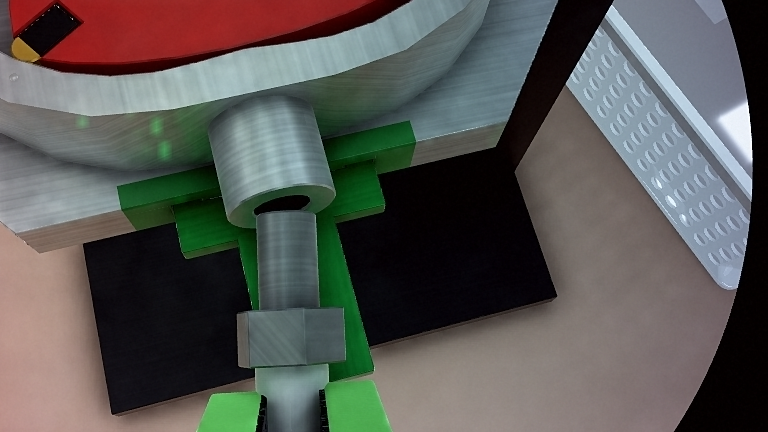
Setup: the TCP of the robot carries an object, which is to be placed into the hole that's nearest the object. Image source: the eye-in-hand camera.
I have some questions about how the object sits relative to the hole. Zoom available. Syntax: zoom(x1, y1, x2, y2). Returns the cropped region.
zoom(50, 22, 460, 432)
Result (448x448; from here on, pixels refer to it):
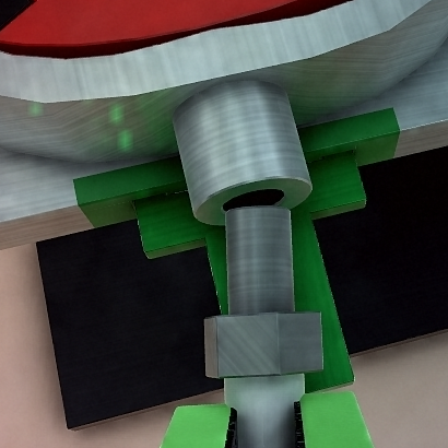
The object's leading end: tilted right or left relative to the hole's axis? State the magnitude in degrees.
right, 12°
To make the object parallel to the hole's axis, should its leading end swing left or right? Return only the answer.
left
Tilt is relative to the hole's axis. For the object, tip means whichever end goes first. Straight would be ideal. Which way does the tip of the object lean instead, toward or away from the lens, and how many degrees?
Toward the lens, 9°
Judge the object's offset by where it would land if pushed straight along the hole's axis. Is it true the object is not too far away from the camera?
Yes
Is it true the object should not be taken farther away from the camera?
No
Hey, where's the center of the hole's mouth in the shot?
[253, 202]
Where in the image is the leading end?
[257, 210]
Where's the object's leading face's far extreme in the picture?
[259, 214]
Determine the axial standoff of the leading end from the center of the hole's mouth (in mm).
4.3 mm
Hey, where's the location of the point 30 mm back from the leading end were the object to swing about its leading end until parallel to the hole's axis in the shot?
[305, 401]
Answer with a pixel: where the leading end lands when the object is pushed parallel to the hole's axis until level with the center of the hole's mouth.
[251, 184]
